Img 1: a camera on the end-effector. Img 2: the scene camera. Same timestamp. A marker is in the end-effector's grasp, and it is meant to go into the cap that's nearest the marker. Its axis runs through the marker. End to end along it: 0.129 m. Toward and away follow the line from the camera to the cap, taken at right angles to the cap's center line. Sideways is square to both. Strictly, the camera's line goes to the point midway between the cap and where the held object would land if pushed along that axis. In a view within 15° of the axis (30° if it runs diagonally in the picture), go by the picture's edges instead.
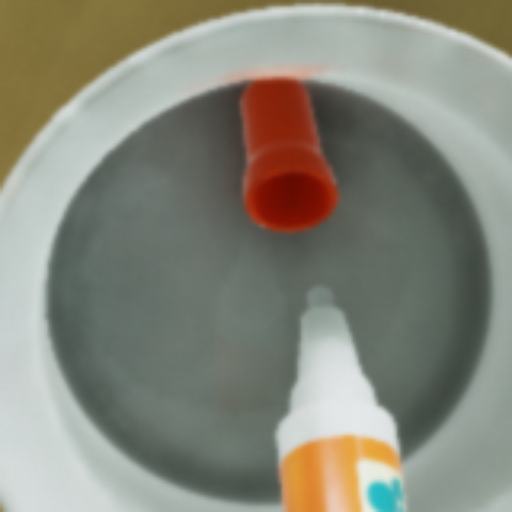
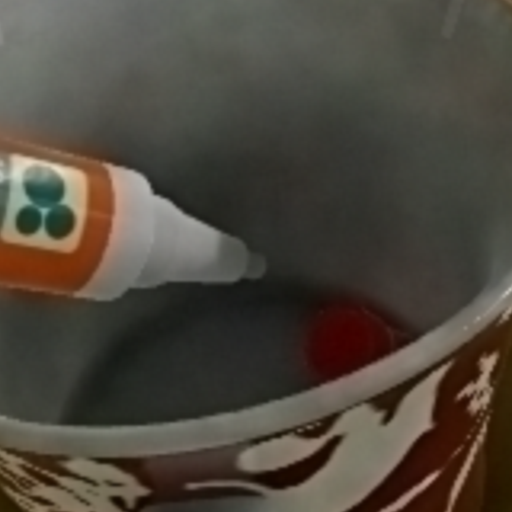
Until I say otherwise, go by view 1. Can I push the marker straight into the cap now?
No. Tilt the marker's tail end 6° to the near side, pivoting on its leading end. Shift the marker 2 mm left and 9 mm to the far side. Then slide it straight in.
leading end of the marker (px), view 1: (319, 290)
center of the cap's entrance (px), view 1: (291, 199)
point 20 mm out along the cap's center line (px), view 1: (304, 284)
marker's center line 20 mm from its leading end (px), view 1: (332, 401)
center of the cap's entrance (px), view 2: (339, 345)
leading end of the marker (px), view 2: (260, 267)
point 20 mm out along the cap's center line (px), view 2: (264, 321)
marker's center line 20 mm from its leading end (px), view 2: (147, 241)
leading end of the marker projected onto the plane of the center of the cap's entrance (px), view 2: (374, 312)
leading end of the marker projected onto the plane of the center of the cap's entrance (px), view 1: (298, 161)
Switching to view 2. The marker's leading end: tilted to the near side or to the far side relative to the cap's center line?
near side
